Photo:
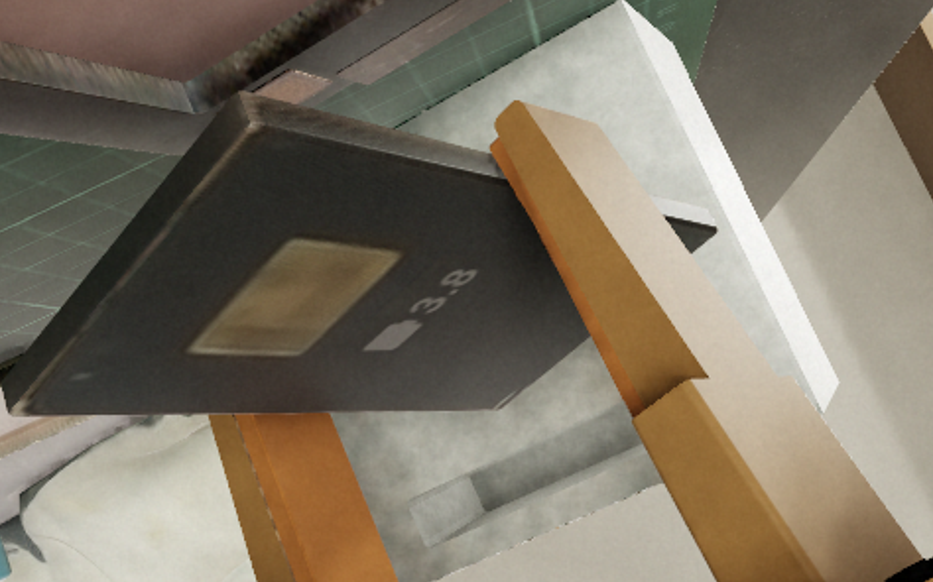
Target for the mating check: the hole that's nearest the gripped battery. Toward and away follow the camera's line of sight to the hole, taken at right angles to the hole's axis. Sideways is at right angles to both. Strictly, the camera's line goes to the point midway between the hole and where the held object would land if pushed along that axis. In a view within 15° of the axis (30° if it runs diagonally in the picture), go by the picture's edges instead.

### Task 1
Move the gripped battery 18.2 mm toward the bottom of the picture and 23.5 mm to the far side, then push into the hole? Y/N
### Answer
No. Tilt the gripped battery's back end 14 degrees toward the bottom of the picture and 17 degrees to the near side, pivoting on its leading end. Roll it 9 degrees clockwise, as seen from its back end. Then make that move, and guide it straight in.
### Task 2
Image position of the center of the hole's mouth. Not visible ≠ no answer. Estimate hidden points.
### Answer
[545, 467]
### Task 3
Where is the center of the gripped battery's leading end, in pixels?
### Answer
[598, 315]
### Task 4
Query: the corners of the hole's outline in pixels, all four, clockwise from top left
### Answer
[405, 500], [672, 378], [697, 430], [427, 549]
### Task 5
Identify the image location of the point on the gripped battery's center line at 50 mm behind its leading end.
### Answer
[330, 290]
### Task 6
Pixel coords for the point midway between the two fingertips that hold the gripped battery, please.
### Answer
[389, 280]
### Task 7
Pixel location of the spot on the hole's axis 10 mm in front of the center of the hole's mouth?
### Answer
[525, 479]
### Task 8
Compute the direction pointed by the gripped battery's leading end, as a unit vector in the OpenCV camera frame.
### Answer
[0.62, 0.09, 0.78]
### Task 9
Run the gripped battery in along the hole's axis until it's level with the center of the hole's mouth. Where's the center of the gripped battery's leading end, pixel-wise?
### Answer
[626, 309]
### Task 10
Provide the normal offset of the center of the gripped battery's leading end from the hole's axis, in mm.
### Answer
29.7 mm
